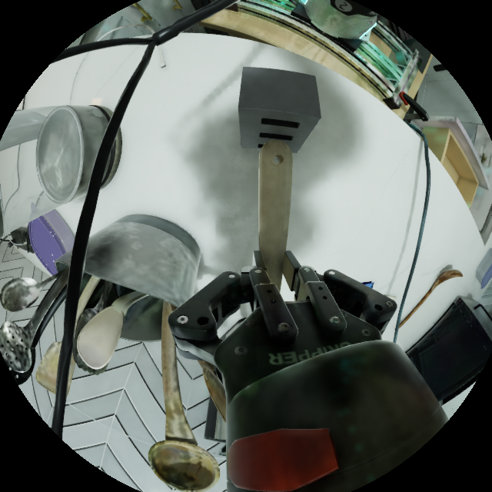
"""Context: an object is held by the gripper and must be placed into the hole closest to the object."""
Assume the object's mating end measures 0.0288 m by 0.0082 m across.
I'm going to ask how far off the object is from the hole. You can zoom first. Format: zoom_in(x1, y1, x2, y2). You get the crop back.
zoom_in(210, 110, 350, 250)
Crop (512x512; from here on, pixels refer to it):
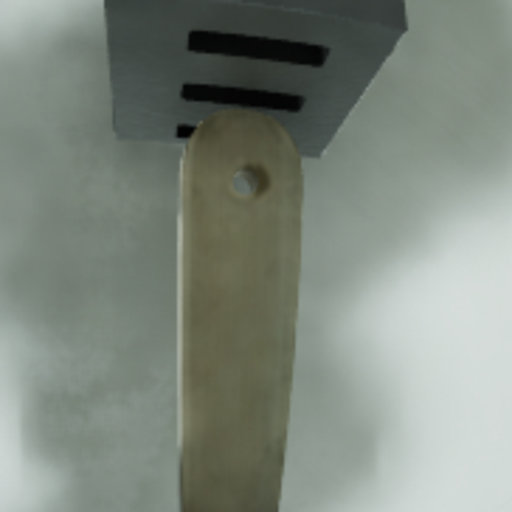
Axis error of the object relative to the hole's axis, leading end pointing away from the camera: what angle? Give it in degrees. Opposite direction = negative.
-11.0
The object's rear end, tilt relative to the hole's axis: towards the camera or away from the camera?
Away
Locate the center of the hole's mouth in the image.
(242, 97)
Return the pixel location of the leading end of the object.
(242, 112)
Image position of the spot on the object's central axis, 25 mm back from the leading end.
(241, 211)
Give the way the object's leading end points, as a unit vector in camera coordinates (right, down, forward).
[0.02, -0.96, -0.28]
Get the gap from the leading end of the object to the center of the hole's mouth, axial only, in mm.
4.6
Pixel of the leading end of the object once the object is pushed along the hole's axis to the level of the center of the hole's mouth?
(242, 96)
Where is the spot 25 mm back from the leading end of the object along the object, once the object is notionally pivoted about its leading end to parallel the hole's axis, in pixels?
(239, 206)
